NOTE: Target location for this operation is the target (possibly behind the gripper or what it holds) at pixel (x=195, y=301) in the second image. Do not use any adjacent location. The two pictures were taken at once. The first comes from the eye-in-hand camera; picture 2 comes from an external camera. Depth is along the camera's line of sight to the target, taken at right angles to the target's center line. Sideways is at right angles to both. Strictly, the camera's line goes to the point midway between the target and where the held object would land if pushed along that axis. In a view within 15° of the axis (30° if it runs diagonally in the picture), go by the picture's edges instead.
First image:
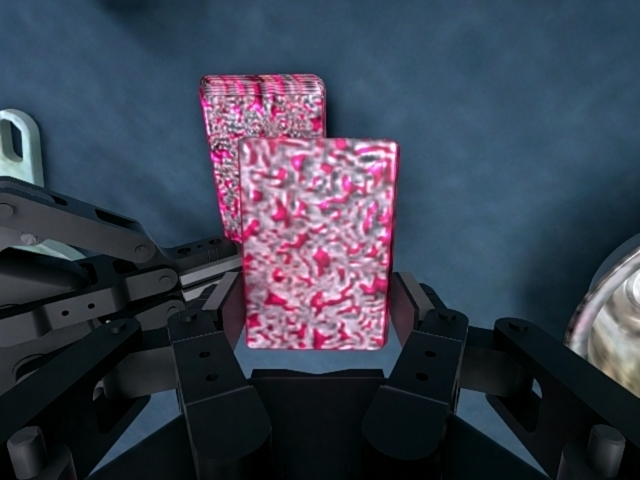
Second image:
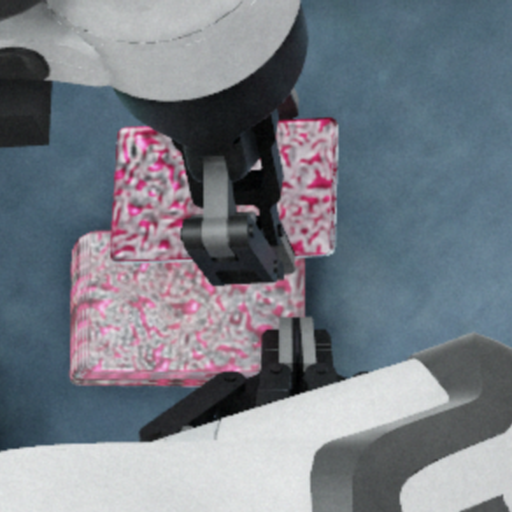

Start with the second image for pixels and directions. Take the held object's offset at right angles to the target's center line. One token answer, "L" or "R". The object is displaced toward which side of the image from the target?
R
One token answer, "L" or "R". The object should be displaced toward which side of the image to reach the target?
L
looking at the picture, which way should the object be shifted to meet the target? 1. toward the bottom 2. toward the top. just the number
1
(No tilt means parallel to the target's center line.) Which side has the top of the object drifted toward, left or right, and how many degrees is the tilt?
Left, 12°
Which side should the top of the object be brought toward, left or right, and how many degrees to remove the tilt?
Right, 12°
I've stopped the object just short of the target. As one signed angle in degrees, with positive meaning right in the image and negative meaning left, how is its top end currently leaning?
-12°
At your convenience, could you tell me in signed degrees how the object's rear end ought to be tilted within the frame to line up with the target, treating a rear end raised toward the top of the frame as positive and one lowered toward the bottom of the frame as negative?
-9°
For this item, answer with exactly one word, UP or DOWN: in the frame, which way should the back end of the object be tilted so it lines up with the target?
DOWN
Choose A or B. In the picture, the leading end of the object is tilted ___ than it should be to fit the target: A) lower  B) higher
A
